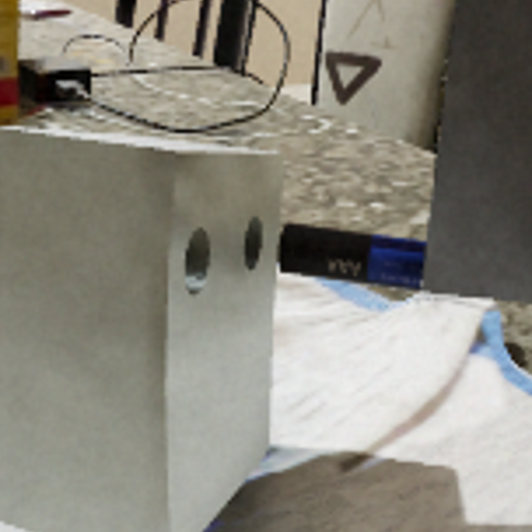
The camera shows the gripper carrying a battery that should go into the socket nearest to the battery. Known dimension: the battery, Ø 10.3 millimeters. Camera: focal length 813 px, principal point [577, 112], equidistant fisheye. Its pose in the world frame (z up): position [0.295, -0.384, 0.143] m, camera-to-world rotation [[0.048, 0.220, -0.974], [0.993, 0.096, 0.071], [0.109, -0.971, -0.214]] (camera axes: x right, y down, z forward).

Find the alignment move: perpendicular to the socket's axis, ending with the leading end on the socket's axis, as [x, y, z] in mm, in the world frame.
[-3.3, 0.0, -1.5]
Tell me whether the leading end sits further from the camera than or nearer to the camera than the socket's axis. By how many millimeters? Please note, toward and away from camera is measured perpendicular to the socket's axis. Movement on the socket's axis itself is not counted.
Unclear from this view: somewhere between 12.0 mm nearer and 2.0 mm nearer. A closer look or another angle would help.
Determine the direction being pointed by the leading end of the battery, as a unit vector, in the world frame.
[0.10, -0.99, 0.07]
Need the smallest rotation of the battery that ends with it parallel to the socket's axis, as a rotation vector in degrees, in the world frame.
[4, 0, -6]
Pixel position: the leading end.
[280, 246]
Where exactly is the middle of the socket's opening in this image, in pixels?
[253, 243]
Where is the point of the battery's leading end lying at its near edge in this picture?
[276, 246]
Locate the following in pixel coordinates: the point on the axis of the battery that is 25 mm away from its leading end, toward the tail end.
[404, 264]
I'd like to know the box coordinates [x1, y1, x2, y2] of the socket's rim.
[244, 215, 262, 271]
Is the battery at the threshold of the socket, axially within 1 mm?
No
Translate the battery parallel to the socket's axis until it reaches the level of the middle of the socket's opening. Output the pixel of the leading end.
[248, 242]
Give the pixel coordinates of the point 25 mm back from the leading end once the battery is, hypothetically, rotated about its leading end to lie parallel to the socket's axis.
[404, 261]
